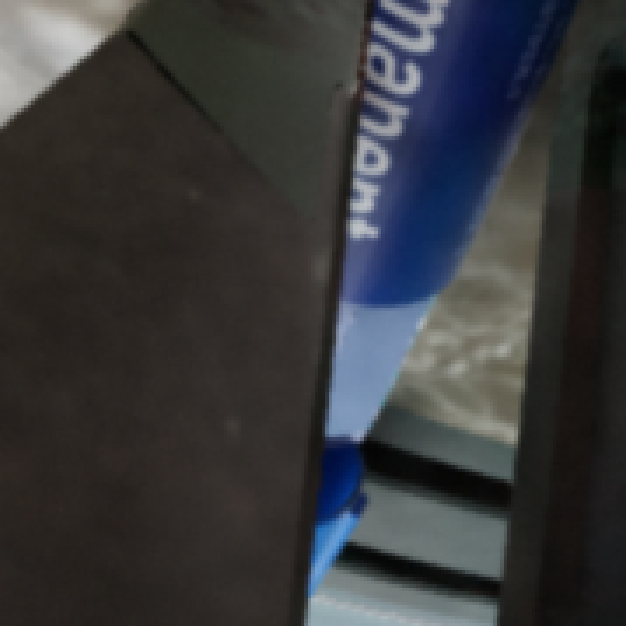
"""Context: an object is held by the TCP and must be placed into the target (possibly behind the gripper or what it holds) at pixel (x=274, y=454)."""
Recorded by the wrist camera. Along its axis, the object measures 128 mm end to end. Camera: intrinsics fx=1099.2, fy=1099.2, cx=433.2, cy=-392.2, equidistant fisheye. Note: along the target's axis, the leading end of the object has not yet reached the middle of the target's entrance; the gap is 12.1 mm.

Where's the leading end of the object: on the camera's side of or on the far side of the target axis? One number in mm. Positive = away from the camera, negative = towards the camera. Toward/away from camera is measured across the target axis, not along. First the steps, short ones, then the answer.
Leading end at [301, 384], target at [274, 454]
Gap along the axis ≈ 12.1 mm
Pushed straight in, it lands at [277, 437]
Its miss has a component of 16.4 px away from the camera
Scale that way ≈ 6.81 px/mm
Offset = 16.4 / 6.81 = 2.4 mm
So: +2.4
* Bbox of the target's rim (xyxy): [189, 387, 358, 524]
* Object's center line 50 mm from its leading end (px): [429, 47]
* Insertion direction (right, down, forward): [-0.29, 0.93, 0.22]
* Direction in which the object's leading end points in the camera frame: [-0.27, 0.93, 0.24]
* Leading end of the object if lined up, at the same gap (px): [298, 401]
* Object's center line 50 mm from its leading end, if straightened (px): [442, 43]
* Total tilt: 2°
